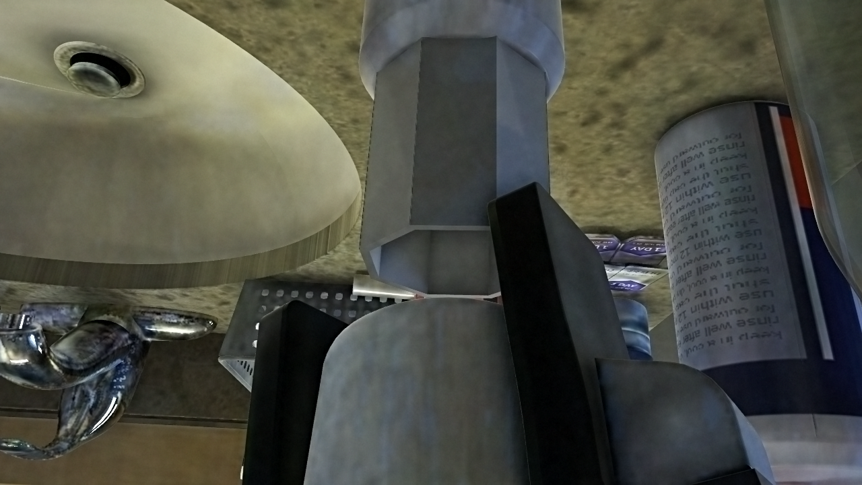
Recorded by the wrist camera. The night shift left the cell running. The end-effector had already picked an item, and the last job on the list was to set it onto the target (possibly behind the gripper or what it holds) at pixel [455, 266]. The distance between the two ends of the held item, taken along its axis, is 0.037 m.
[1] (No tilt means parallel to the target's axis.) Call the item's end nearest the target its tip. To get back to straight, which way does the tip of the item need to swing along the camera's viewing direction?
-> Toward the camera
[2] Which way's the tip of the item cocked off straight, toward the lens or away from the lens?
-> Away
